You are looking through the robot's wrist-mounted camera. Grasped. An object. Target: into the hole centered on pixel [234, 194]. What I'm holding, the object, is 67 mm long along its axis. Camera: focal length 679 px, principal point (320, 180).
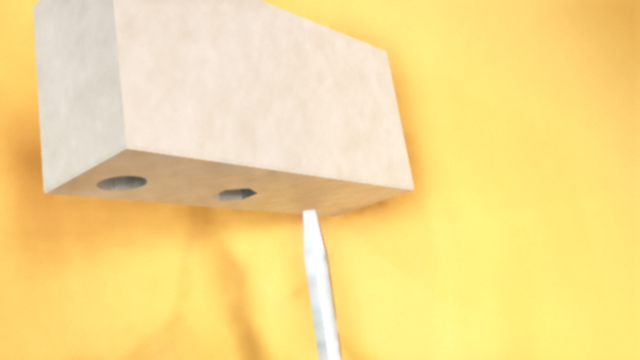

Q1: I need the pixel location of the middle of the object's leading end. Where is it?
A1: (309, 210)
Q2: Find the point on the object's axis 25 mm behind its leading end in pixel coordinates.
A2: (330, 353)
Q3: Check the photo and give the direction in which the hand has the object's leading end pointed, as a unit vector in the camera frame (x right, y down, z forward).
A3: [-0.14, -0.99, 0.05]
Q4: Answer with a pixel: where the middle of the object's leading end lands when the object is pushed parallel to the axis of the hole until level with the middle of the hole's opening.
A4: (304, 178)
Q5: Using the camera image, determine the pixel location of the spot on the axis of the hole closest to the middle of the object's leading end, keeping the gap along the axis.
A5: (238, 225)
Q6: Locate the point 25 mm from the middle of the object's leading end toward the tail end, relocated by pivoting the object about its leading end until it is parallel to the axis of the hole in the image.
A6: (332, 355)
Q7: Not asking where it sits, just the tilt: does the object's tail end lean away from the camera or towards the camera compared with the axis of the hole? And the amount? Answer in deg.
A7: away, 12°
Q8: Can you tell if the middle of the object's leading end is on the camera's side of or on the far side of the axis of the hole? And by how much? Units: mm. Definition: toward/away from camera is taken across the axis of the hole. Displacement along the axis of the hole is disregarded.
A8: camera's side, 4.2 mm
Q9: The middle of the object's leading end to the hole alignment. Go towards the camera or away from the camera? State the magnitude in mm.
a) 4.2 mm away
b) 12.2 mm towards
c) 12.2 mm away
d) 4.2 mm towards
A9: a
